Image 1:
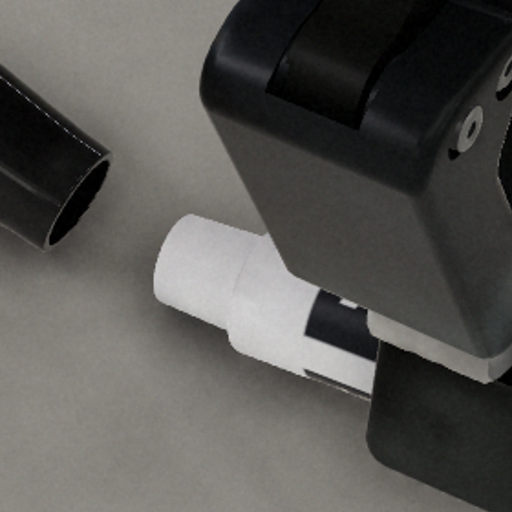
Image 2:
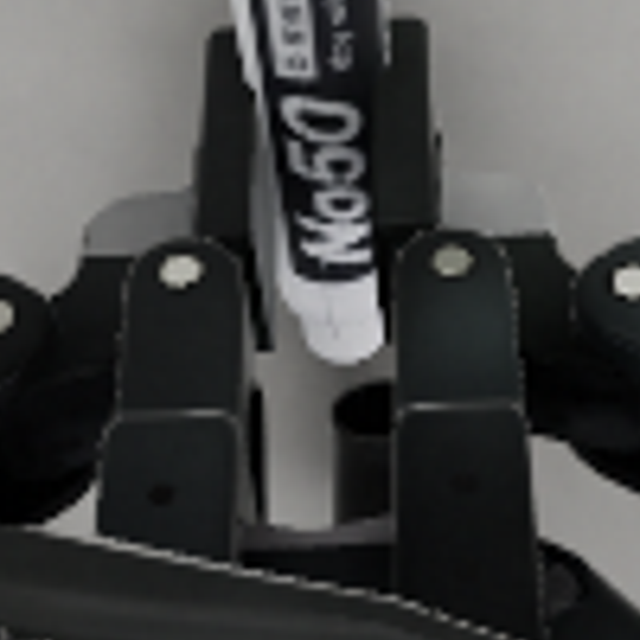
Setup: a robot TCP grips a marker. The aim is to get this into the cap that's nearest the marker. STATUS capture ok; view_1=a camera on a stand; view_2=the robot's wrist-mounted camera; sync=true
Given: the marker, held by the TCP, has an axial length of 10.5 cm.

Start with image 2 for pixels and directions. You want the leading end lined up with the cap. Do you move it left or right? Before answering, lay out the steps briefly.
Leading end at (345, 329), cap at (381, 409)
Gap along the axis ≈ 13.9 mm
Pushed straight in, it lands at (352, 400)
Its miss has a component of 28.0 px left
Scale that way ≈ 6.59 px/mm
Offset = 28.0 / 6.59 = 4.2 mm
So: right
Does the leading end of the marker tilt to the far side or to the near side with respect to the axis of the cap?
far side
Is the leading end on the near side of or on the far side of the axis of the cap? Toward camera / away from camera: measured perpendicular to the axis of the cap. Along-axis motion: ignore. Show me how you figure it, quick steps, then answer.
Image 2: leading end at (345, 329), cap at (381, 409)
Image 1: leading end at (177, 258), cap at (78, 202)
Let g be the gap along the axis, d the offset away from image 2's camera, and s the offset to the right in image 2
s ≈ -4.2 mm
In image 2 it looks 12.5 mm out along the axis: 0.78 g + 0.63 d + 0.01 s = 12.5
In image 1 it looks -1.3 mm across the axis (down is positive): 0.66 d + 0.75 s = -1.3
Solving: g = 13.8 mm, d = 2.8 mm
So: far side
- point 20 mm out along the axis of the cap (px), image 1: (205, 289)
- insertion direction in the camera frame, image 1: [-0.81, -0.56, 0.19]
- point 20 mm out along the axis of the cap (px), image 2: (372, 304)
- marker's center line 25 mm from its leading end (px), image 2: (333, 227)
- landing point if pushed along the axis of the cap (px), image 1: (90, 198)
